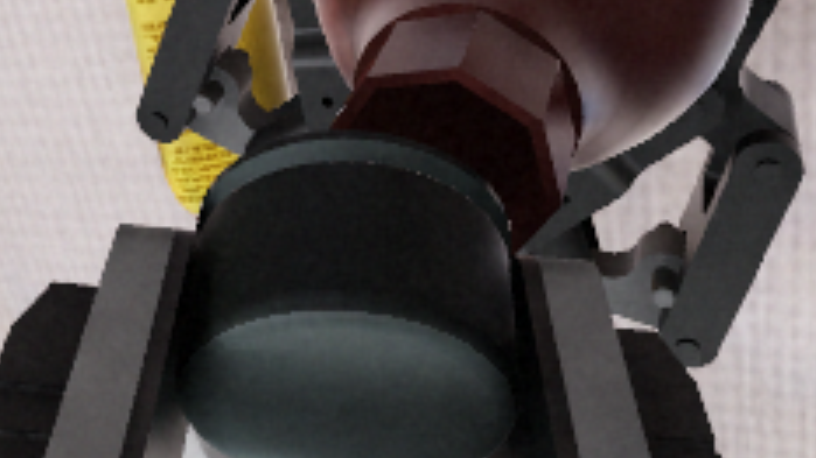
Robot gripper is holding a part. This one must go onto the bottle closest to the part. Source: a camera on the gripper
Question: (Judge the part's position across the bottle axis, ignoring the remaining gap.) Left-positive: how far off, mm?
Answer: 5.2 mm
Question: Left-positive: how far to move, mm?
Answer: -5.2 mm
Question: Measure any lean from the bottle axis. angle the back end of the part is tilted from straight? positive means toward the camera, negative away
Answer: -8.2°
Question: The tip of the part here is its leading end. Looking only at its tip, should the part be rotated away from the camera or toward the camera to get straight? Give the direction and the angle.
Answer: Away from the camera, 8.2°
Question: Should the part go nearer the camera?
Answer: Yes
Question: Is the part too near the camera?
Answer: No
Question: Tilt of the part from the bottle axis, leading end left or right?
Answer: left
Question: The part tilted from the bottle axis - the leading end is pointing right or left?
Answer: left
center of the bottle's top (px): (439, 170)
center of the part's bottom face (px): (352, 239)
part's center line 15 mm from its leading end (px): (345, 382)
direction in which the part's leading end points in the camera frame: [0.08, -0.63, 0.77]
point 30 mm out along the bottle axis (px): (356, 400)
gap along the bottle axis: 8.0 mm
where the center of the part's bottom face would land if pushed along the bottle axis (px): (373, 190)
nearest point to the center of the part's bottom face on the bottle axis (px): (421, 220)
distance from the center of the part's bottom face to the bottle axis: 7.6 mm
